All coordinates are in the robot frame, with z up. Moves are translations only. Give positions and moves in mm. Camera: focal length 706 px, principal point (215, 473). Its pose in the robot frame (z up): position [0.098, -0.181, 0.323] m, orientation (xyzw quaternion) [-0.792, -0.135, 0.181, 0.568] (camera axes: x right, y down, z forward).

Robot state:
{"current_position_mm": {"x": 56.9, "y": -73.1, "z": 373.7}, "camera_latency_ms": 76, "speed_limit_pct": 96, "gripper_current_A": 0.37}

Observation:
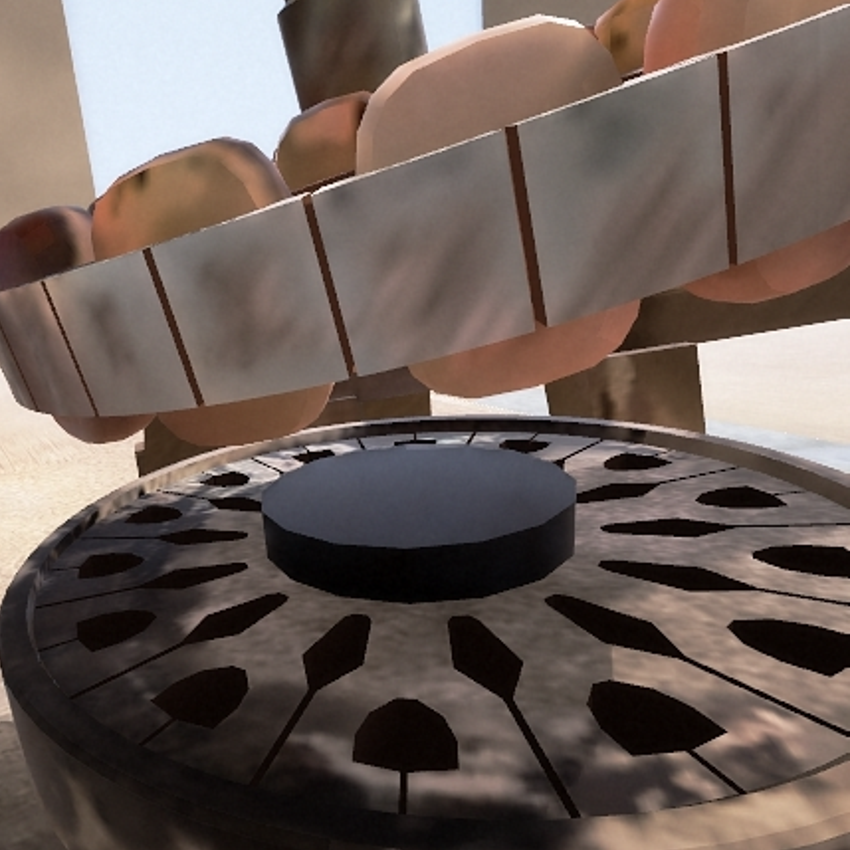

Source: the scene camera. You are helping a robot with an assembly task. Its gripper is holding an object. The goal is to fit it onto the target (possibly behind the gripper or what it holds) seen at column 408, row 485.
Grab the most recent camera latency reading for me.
76 ms
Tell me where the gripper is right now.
{"x": 56.9, "y": -73.1, "z": 373.7}
